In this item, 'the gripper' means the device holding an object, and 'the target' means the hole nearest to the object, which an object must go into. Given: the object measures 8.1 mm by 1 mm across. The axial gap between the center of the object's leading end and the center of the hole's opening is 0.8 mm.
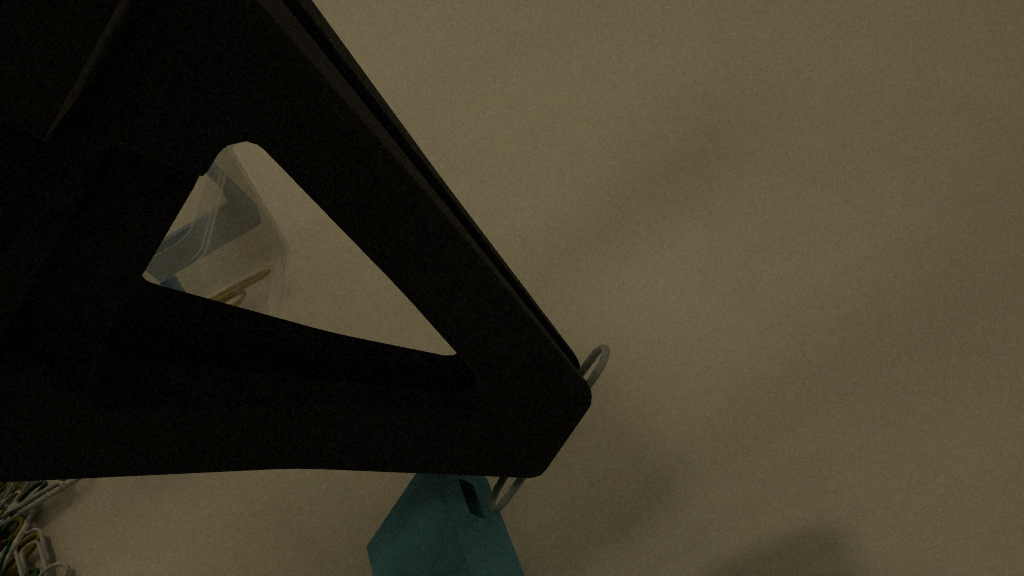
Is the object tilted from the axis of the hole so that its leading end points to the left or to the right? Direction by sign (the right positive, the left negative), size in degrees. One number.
-1
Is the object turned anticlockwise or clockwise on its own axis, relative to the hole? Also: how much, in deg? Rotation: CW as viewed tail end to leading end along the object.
11° clockwise
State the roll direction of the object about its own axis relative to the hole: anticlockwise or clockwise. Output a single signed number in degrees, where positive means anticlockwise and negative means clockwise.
-11
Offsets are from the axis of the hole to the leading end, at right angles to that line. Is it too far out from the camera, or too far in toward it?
Too far in toward the camera, 2 mm.
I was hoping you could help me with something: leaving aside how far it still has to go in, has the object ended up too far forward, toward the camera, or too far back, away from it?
forward
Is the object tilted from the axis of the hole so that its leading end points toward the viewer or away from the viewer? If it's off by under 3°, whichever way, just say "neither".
neither
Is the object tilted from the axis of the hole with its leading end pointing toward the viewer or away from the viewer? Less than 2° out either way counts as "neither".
neither
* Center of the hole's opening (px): (471, 498)
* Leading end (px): (489, 509)
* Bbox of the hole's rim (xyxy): [458, 479, 484, 518]
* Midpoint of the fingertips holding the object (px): (561, 419)
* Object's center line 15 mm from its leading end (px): (549, 426)
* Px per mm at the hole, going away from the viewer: 2.6
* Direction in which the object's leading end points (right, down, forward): [-0.55, 0.80, 0.22]
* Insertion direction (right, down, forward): [-0.54, 0.81, 0.22]
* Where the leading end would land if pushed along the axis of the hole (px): (486, 514)
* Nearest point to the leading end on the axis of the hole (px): (474, 494)
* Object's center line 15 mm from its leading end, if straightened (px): (548, 425)
